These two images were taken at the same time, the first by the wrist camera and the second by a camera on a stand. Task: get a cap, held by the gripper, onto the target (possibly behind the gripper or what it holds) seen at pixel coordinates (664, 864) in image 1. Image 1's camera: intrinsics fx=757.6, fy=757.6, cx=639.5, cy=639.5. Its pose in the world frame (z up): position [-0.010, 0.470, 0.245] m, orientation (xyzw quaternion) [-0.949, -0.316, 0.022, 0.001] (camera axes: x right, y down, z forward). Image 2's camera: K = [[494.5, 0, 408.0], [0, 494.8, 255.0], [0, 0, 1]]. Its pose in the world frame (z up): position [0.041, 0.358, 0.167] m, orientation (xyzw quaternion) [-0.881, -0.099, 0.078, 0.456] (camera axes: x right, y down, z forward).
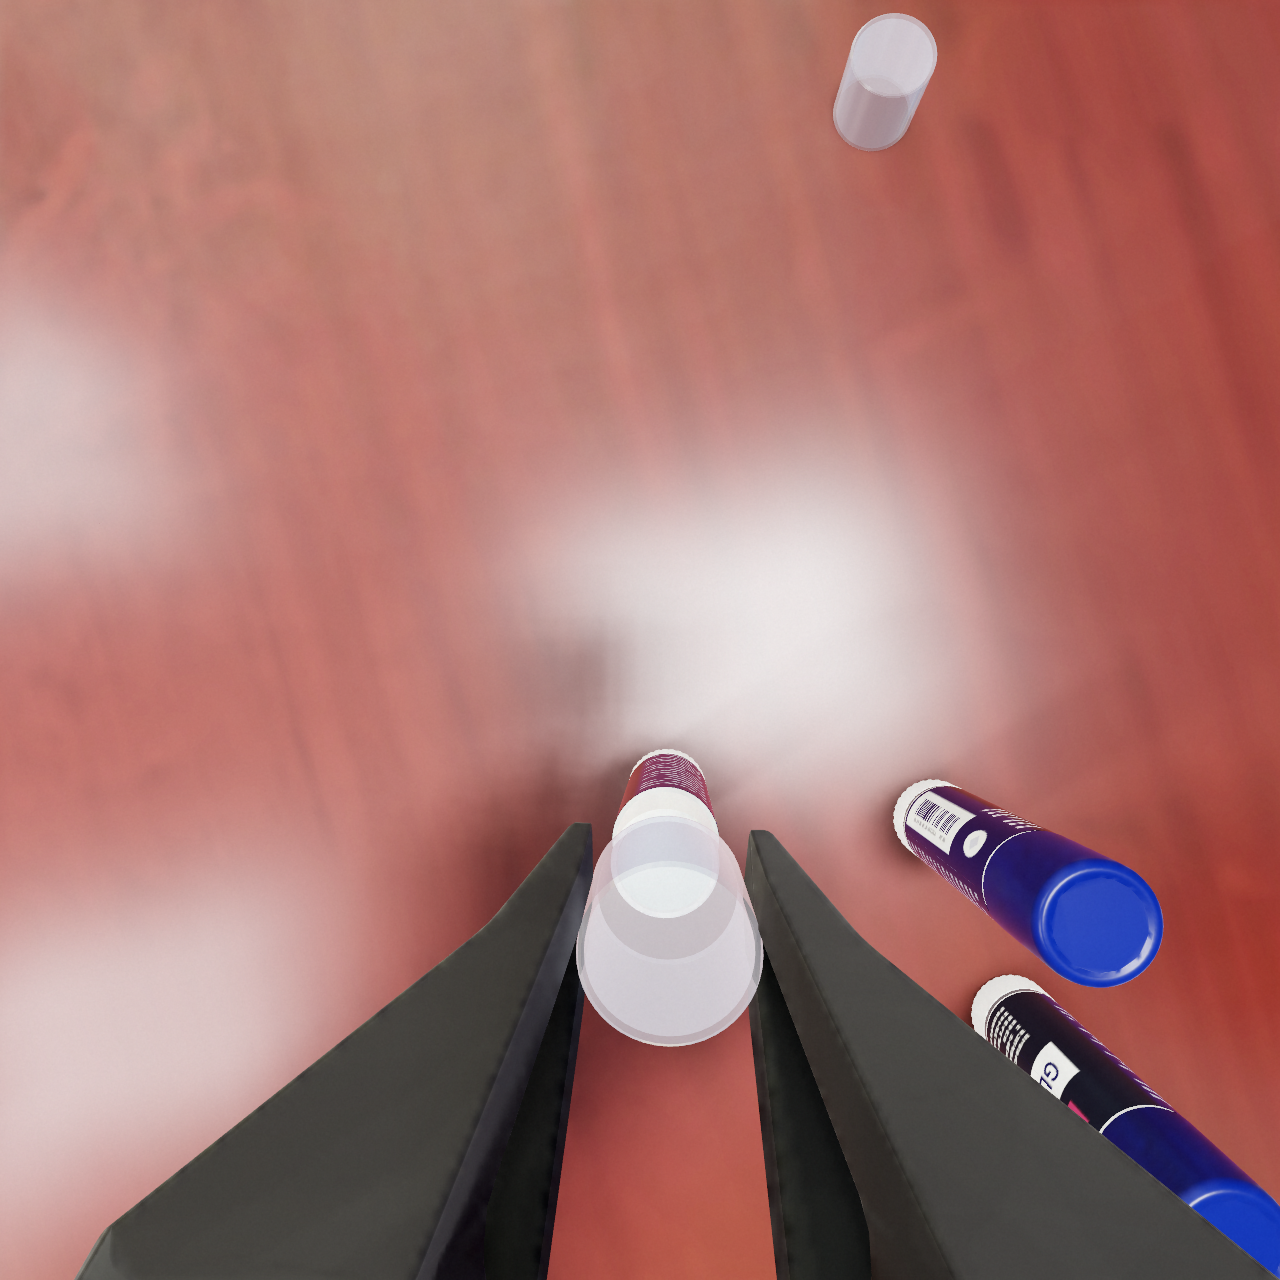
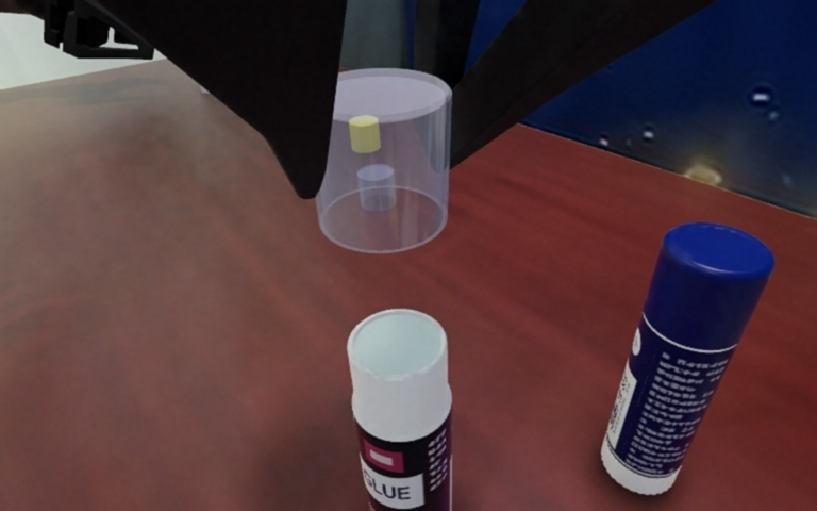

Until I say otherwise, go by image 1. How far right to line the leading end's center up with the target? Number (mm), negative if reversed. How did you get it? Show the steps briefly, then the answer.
Leading end at [667, 890], target at [664, 864]
Gap along the axis ≈ 30.0 mm
Pushed straight on, it lands at [668, 844]
Its miss has a component of 3.2 px right
Scale that way ≈ 4.87 px/mm
Offset = 3.2 / 4.87 = 0.7 mm
So: -0.7

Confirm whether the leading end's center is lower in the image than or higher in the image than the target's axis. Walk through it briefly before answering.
Leading end at [667, 890], target at [664, 864]
Gap along the axis ≈ 30.0 mm
Pushed straight on, it lands at [668, 844]
Its miss has a component of 19.5 px up in the image
Scale that way ≈ 4.89 px/mm
Offset = 19.5 / 4.89 = 4.0 mm
So: Higher

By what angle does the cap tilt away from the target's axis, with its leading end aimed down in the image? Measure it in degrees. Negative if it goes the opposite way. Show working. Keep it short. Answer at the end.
Leading end at [667, 890]
20 mm back along its center line: [669, 941]
If it were straight, that would be at [666, 935]
The difference has a component of 5.4 px down in the image
At about 7.22 px/mm, that's 5.4 / 7.22 = 0.7 mm
Its rear end leans asin(0.7 / 20) = 2° that way, so its leading end points up in the image
So: -2
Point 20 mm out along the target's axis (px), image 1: [664, 895]
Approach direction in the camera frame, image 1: [0.04, 0.02, 1.00]
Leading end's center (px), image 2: [383, 216]
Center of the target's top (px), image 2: [397, 340]
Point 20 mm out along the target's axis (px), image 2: [391, 268]
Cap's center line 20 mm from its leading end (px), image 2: [378, 116]
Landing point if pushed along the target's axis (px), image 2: [393, 328]

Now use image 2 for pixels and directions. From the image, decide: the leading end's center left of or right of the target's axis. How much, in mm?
Left, 0.6 mm

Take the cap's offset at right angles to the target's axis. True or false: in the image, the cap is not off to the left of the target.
False
